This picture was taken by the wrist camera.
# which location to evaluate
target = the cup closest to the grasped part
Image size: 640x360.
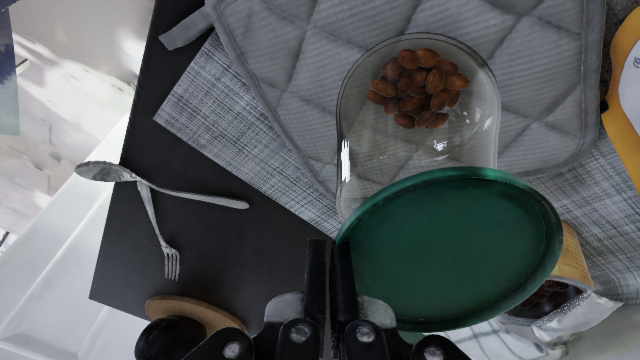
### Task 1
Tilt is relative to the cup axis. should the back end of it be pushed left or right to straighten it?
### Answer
left
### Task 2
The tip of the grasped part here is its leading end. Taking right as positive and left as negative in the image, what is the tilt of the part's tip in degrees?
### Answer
-13°
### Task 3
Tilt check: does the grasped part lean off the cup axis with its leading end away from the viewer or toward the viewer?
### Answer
away
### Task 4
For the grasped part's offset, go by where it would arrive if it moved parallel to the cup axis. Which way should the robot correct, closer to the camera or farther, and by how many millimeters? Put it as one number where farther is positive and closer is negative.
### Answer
-4 mm
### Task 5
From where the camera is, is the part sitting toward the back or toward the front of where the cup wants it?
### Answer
back
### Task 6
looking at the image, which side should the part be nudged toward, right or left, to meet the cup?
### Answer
left
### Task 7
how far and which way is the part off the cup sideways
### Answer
11 mm right
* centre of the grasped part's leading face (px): (438, 257)
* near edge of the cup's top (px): (409, 153)
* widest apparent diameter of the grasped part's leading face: 229 px
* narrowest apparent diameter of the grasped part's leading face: 151 px
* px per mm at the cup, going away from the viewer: 1.4
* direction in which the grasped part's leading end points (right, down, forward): [-0.01, -0.60, 0.80]
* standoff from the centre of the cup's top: 21 mm
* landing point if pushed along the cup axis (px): (437, 217)
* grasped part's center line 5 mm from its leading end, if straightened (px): (439, 268)
